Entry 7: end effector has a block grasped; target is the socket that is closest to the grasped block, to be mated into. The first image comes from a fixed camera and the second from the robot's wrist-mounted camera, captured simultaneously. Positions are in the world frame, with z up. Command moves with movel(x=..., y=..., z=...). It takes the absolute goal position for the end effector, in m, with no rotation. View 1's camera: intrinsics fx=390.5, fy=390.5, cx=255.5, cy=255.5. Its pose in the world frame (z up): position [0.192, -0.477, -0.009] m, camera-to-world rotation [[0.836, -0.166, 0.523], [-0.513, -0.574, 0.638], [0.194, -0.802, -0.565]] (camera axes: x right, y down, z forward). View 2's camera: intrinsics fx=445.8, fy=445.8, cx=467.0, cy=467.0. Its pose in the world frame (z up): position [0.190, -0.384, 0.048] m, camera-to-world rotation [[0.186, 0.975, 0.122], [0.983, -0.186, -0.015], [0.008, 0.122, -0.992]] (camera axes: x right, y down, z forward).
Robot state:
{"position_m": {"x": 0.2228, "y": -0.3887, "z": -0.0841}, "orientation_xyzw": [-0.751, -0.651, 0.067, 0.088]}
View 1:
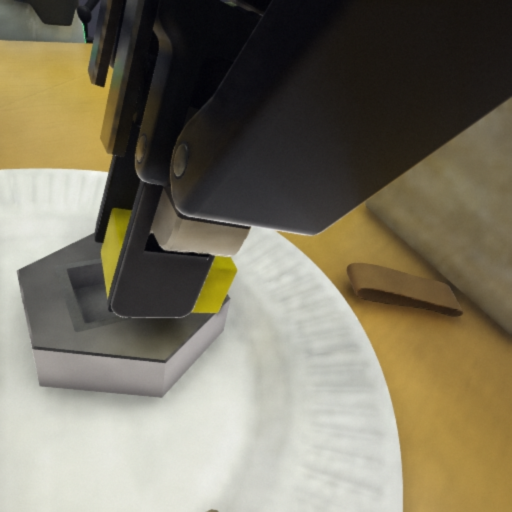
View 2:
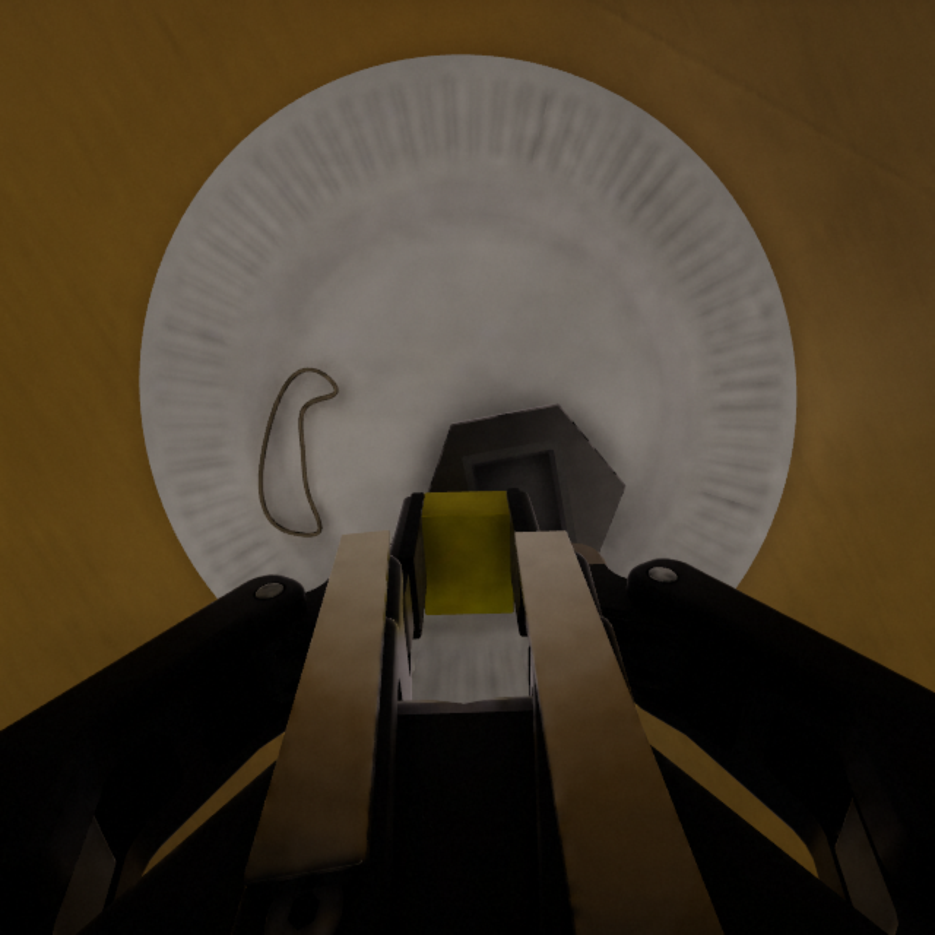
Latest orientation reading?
[-0.751, -0.651, 0.067, 0.088]

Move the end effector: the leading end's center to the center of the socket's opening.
movel(x=0.2192, y=-0.3689, z=-0.0994)

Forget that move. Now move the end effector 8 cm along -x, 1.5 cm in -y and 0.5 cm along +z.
movel(x=0.1428, y=-0.4037, z=-0.0791)
